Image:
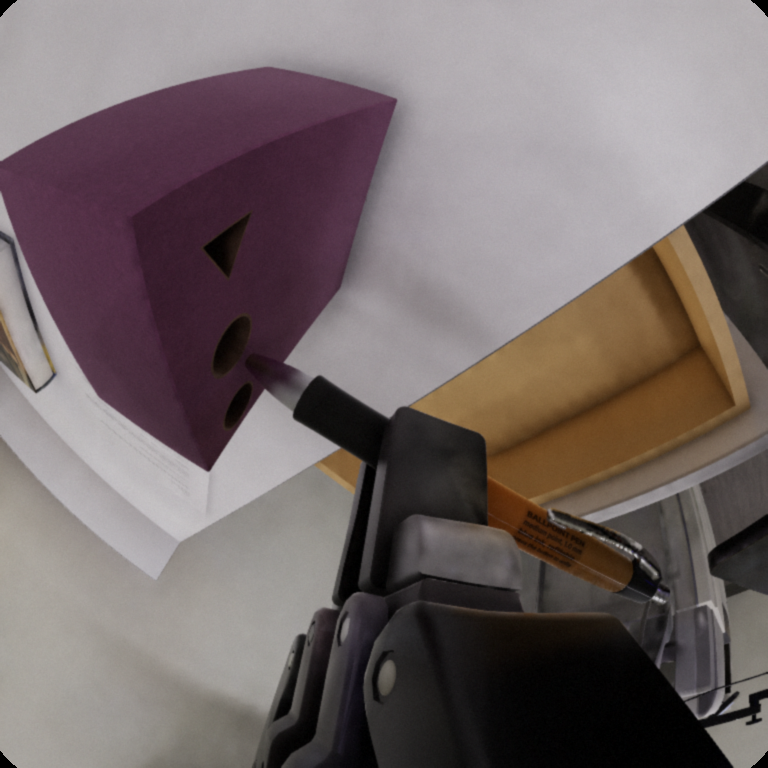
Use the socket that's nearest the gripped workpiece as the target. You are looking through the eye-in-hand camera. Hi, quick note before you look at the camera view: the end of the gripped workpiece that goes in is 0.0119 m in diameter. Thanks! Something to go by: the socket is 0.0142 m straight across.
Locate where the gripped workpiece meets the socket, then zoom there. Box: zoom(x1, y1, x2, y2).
zoom(160, 230, 400, 470)
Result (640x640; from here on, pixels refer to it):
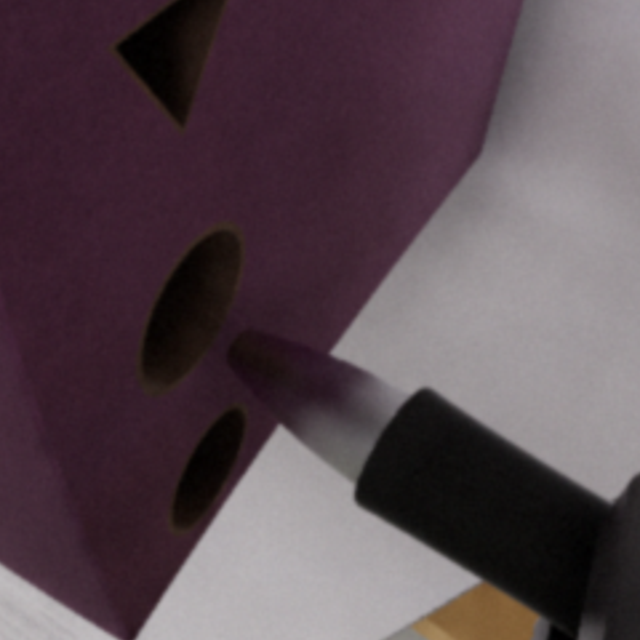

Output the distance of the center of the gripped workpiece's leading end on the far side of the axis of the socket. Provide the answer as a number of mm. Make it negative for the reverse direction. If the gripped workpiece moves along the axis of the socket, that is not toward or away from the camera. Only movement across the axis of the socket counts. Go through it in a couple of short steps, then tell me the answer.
Leading end at (237, 345), socket at (193, 309)
Gap along the axis ≈ 1.7 mm
Pushed straight in, it lands at (221, 337)
Its miss has a component of 37.7 px farther from the camera
Scale that way ≈ 4.26 px/mm
Offset = 37.7 / 4.26 = 8.8 mm
So: 8.8

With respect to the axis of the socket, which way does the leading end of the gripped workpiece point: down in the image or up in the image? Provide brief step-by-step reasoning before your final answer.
Leading end at (237, 345)
30 mm back along its center line: (520, 525)
If it were straight, that would be at (536, 497)
The difference has a component of 31.7 px down in the image
At about 11.74 px/mm, that's 31.7 / 11.74 = 2.7 mm
Its rear end leans asin(2.7 / 30) = 5° that way, so its leading end points up in the image
So: Up

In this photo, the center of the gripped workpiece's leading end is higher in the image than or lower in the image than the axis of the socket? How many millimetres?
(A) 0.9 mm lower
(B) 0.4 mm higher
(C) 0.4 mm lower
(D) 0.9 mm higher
A

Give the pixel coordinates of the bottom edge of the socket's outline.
(154, 387)

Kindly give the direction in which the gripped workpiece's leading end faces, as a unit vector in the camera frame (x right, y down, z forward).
[-0.86, -0.52, 0.05]

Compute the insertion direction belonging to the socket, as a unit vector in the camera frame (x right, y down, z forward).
[-0.90, -0.44, -0.01]

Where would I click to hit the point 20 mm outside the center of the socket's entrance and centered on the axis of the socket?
(405, 419)

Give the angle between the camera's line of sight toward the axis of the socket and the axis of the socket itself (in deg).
67°

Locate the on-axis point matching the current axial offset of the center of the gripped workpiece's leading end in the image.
(210, 318)
